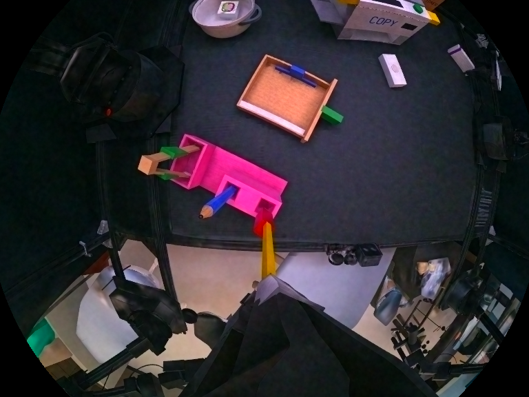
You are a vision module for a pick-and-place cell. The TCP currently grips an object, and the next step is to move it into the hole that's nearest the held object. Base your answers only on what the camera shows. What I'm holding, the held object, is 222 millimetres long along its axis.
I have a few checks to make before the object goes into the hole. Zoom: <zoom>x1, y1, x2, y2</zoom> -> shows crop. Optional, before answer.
<zoom>200, 170, 300, 270</zoom>
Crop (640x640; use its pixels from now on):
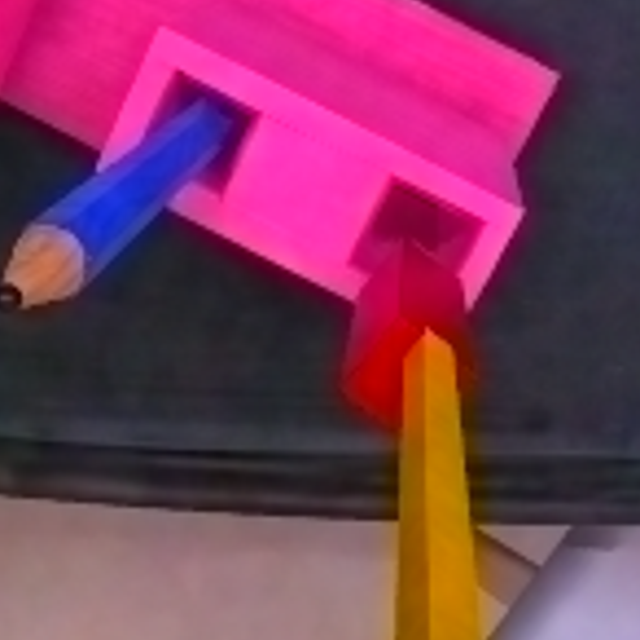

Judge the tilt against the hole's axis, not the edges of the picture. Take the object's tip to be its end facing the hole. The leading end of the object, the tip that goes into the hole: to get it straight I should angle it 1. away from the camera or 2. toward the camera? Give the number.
2

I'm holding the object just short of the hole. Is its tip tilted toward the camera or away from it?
Away from the camera.

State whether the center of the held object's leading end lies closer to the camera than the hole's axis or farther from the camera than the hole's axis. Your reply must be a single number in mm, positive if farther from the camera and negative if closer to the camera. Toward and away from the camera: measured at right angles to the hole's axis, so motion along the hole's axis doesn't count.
5.2

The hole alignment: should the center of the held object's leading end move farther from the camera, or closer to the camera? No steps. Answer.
Closer

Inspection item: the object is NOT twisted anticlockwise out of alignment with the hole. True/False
True

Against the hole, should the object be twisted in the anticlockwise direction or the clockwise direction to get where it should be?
anticlockwise

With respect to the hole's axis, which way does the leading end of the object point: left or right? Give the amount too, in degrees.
Left, 1 degree
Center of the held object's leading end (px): (409, 287)
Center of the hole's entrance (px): (413, 245)
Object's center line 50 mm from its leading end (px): (408, 364)
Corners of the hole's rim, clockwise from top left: (390, 174), (485, 223), (436, 313), (343, 266)
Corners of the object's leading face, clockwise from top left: (403, 235), (463, 281), (416, 339), (356, 293)
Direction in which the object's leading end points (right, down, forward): [0.00, -0.15, 0.99]
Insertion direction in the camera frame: [0.03, -0.21, 0.98]

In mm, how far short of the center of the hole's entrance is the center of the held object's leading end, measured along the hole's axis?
Hard to tell from this far: roughly 8 to 34 mm. A closer look would settle it.
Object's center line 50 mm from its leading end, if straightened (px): (398, 379)
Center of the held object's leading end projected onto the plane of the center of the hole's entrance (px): (412, 269)
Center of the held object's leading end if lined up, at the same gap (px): (411, 262)
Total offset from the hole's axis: 5.2 mm
